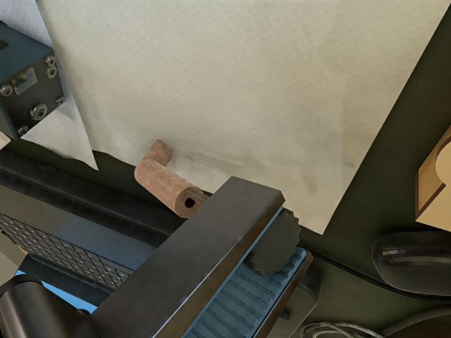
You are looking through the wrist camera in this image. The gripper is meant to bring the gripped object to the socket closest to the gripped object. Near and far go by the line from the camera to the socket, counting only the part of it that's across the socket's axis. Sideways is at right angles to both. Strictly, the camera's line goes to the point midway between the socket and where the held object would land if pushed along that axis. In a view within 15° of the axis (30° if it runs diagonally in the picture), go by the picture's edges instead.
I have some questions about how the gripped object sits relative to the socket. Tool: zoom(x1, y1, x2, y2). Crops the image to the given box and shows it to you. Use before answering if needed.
zoom(140, 140, 240, 240)
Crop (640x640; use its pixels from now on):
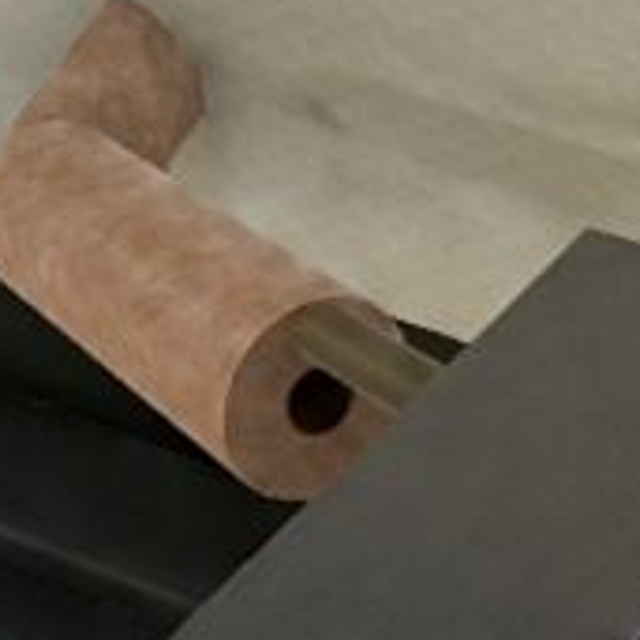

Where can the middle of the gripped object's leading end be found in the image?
[319, 330]

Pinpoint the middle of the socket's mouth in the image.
[320, 399]

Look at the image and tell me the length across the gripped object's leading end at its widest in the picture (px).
63 px

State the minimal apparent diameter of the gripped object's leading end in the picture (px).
50 px

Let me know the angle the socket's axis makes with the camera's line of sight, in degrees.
37.1°

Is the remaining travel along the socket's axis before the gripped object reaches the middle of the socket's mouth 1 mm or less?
no

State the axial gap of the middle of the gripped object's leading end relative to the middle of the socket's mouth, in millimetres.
4.8 mm

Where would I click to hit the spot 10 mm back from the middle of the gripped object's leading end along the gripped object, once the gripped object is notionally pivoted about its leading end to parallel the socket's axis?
[386, 374]

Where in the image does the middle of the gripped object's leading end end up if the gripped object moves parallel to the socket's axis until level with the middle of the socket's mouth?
[289, 310]

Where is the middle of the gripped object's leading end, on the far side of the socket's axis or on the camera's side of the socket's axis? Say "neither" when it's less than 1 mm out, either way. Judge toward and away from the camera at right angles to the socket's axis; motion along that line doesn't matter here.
camera's side

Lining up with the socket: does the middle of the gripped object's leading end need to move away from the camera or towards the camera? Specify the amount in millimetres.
away, 7.5 mm

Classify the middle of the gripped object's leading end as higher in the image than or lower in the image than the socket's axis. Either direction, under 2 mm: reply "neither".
higher
